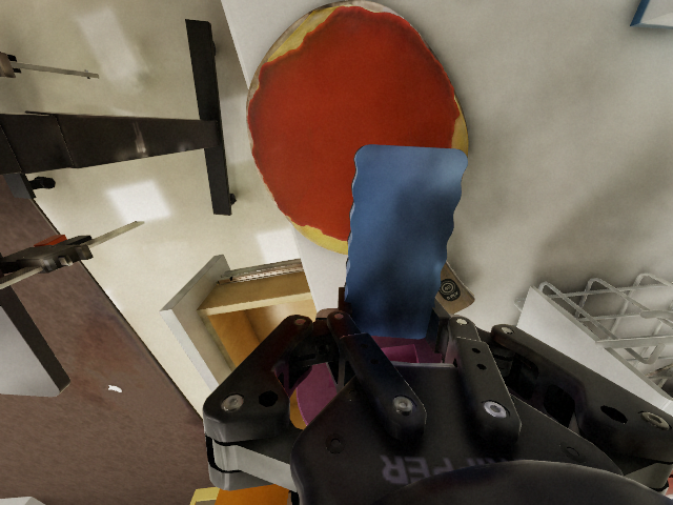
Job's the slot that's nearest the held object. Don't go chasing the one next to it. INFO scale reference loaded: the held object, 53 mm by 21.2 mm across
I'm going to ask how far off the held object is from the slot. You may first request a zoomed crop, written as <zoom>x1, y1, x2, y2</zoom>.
<zoom>160, 0, 580, 420</zoom>
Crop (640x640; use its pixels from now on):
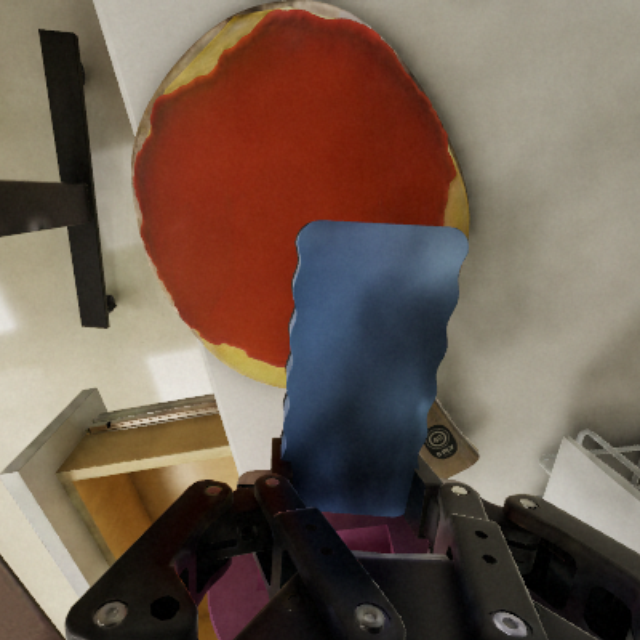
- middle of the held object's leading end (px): [339, 497]
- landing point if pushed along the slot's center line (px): [344, 523]
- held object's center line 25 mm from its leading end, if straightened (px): [329, 450]
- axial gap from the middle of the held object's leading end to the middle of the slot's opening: 15.5 mm
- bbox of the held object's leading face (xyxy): [284, 478, 401, 519]
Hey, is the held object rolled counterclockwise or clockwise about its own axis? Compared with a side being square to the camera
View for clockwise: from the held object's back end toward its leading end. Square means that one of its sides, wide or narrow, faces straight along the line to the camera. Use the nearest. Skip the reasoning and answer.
counterclockwise
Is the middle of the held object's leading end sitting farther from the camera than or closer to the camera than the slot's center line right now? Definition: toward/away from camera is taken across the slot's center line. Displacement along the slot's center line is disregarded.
farther
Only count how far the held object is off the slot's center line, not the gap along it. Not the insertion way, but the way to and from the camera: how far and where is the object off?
14.4 mm too far from the camera
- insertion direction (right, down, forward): [0.24, 0.87, 0.44]
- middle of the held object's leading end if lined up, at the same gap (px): [317, 529]
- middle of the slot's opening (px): [323, 556]
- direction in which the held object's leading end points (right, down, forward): [-0.05, 0.93, 0.36]
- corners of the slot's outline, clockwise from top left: [260, 540], [387, 524], [401, 576], [255, 591]
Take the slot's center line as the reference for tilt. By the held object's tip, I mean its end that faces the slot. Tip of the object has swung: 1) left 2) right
1
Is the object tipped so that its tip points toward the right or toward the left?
Its tip points toward the left.
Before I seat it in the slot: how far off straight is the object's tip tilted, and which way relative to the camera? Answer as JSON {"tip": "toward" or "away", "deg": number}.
{"tip": "toward", "deg": 5}
